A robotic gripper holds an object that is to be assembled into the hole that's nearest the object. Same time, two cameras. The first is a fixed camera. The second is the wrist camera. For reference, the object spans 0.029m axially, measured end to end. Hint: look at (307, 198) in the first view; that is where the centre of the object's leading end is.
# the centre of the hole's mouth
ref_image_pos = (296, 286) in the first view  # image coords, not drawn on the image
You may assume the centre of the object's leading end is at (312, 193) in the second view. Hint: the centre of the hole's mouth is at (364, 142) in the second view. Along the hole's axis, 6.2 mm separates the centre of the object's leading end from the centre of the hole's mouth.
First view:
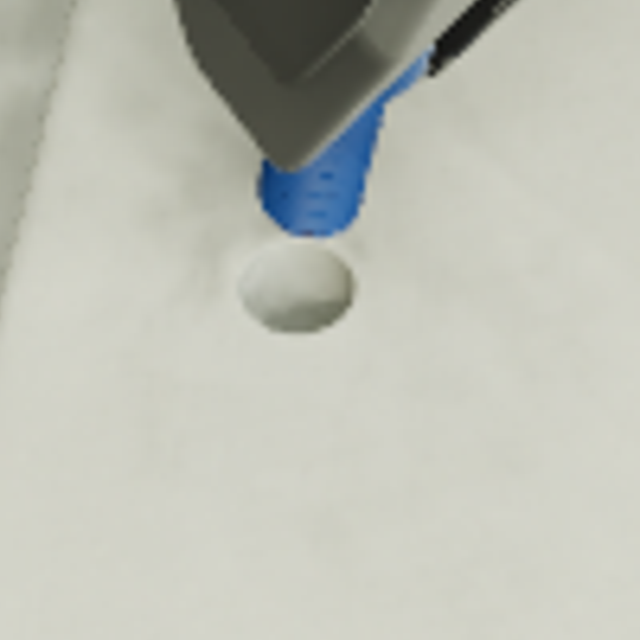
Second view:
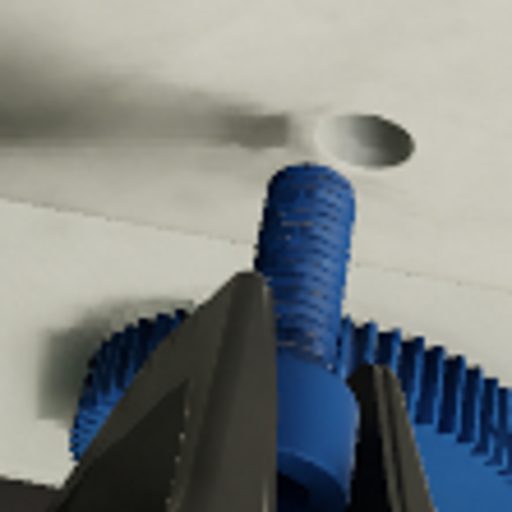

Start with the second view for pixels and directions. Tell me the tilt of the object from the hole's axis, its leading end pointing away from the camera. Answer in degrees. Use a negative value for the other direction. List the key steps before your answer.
If it were straight, the object would be seen about 60° from end-on
It's seen about 52° from end-on
Its rear end leans 60 - 52 = 8° toward the camera, so its leading end points away from the camera
Answer: 8

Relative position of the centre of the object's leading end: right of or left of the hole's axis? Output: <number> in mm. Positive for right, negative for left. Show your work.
Leading end at (312, 193), hole at (364, 142)
Gap along the axis ≈ 6.2 mm
Pushed straight in, it lands at (322, 133)
Its miss has a component of 43.2 px left
Scale that way ≈ 10.93 px/mm
Offset = 43.2 / 10.93 = 4.0 mm
Answer: -4.0

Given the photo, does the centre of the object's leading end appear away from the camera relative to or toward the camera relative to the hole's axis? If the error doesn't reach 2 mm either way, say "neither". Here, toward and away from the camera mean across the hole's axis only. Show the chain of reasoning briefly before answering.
The second view: leading end at (312, 193), hole at (364, 142)
The first view: leading end at (307, 198), hole at (296, 286)
Let g be the gap along the axis, d the offset away from the second view's camera, and s the offset to the right in the second view
s ≈ -4.0 mm
In the second view it looks 5.1 mm out along the axis: 0.84 g + 0.53 d + 0.01 s = 5.1
In the first view it looks 0.8 mm across the axis (right is positive): -0.99 d - 0.15 s = 0.8
Solving: g = 6.2 mm, d = -0.2 mm
Answer: neither

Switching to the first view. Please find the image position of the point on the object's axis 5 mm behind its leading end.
(316, 161)

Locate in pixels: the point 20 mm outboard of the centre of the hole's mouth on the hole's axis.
(297, 128)

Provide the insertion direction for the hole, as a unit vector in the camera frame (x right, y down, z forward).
[0.08, 0.59, 0.80]

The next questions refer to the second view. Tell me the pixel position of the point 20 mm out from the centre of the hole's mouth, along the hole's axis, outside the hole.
(333, 347)

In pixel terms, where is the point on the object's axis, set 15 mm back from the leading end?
(289, 339)

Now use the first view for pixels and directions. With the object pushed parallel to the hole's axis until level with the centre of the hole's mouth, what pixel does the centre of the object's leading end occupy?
(307, 246)

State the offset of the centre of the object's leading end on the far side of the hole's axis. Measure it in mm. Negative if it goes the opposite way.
3.9

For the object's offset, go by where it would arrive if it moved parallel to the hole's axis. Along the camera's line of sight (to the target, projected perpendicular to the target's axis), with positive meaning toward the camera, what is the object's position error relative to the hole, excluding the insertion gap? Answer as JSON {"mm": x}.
{"mm": -3.9}

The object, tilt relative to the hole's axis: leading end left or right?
Left
